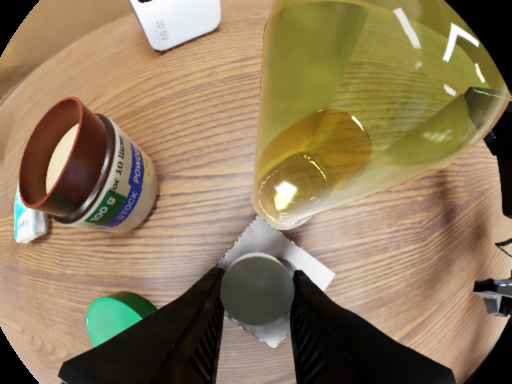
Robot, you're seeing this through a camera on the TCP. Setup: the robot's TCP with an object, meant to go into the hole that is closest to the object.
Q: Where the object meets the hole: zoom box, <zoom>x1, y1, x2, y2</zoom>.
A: <zoom>160, 220, 320, 380</zoom>
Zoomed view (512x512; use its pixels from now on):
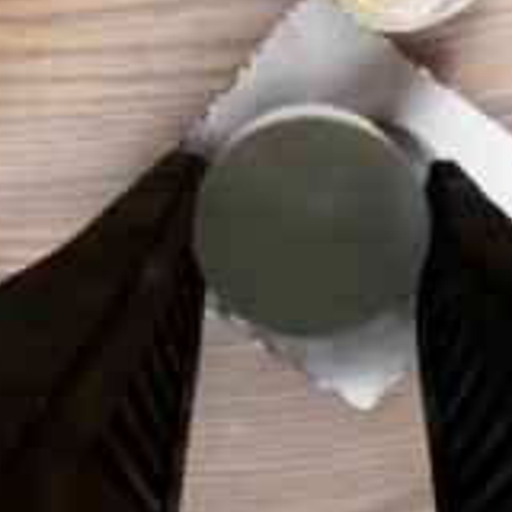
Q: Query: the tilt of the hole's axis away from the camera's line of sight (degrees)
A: 14 degrees
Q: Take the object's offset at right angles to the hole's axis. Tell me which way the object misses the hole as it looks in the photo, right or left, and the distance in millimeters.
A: Left, 6.8 millimeters
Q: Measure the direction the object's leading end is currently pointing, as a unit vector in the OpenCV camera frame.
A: [0.00, 0.25, 0.97]
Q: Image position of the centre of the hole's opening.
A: [349, 218]
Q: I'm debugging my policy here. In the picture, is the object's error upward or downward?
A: Upward
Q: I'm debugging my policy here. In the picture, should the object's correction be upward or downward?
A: Downward
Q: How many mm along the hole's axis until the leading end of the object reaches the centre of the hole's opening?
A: Can't tell exactly from nearly end-on: roughly 0 to 5 mm. A side view would help.
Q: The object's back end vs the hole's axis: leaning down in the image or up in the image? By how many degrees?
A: 0 degrees
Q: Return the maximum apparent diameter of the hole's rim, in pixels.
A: 216 px
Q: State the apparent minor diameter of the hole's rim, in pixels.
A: 201 px
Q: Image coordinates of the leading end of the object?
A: [309, 203]
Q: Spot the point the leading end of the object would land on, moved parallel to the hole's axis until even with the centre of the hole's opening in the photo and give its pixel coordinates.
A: [309, 201]
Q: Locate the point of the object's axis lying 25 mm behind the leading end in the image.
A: [311, 241]
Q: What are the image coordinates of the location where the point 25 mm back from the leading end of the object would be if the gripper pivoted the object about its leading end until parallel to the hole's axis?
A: [314, 242]
